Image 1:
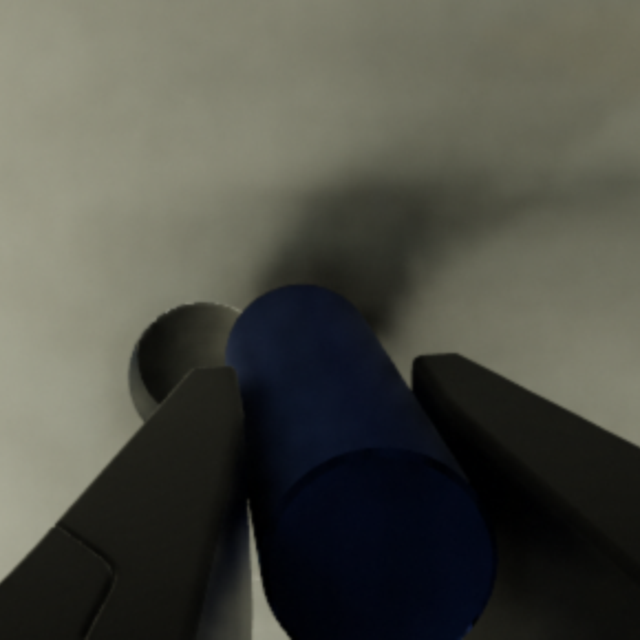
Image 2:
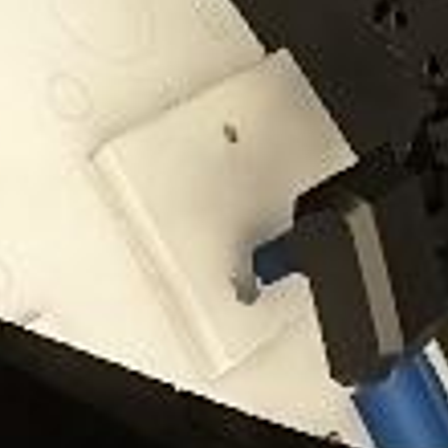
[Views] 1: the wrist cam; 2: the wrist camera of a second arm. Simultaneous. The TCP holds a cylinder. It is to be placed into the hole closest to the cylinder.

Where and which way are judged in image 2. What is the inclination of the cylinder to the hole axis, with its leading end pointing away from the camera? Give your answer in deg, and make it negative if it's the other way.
-2
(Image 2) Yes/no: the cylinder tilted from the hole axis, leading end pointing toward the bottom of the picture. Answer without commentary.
No
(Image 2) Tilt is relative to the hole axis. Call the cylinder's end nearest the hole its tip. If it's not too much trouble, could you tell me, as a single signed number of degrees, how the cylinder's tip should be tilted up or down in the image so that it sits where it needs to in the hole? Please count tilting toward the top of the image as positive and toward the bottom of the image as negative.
-7°
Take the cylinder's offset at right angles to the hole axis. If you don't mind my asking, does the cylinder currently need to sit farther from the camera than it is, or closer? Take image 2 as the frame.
closer
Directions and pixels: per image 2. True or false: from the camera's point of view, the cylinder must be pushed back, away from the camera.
False
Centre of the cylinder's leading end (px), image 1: (299, 356)
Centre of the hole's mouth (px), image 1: (203, 376)
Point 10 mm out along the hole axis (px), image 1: (202, 394)
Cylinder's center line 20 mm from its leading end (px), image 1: (324, 419)
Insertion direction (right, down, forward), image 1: [0.02, -0.01, 1.00]
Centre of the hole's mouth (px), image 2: (244, 285)
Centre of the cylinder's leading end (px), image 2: (263, 266)
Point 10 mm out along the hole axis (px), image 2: (259, 274)
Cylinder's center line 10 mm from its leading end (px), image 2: (279, 257)
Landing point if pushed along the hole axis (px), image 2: (256, 271)
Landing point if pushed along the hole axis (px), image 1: (296, 349)
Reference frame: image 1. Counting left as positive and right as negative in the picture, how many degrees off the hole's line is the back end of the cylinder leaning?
-2°
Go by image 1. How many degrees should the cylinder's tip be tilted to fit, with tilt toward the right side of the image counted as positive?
2°
